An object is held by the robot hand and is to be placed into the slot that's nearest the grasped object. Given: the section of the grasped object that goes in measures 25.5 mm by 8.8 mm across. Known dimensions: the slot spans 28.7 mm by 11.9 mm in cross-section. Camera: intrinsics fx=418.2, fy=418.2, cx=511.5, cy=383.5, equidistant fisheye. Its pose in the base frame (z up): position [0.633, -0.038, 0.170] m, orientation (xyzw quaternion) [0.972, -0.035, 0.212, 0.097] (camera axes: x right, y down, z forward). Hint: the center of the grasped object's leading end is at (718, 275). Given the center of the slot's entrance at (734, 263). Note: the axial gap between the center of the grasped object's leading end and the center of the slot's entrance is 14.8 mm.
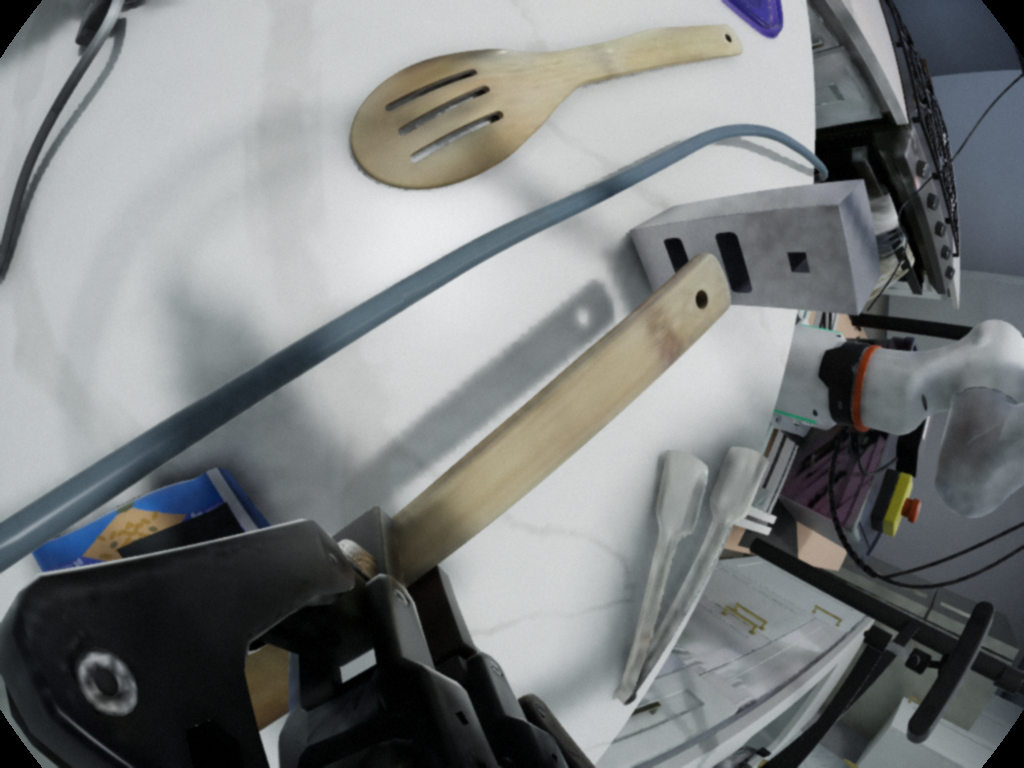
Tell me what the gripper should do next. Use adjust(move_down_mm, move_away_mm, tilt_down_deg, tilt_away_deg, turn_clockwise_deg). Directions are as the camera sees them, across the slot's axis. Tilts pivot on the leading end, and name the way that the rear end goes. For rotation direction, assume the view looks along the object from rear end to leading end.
adjust(0.2, 1.6, -3, -2, 2)

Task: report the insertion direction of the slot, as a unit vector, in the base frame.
[0.89, 0.46, 0.00]

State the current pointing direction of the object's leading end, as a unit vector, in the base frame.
[0.85, 0.53, 0.01]

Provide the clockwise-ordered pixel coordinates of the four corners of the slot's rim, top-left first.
(713, 233), (735, 231), (753, 293), (732, 292)

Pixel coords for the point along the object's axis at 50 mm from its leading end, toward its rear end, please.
(644, 344)

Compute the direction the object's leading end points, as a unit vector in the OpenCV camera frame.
[0.76, -0.61, 0.23]

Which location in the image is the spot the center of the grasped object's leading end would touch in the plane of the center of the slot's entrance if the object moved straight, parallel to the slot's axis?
(736, 261)
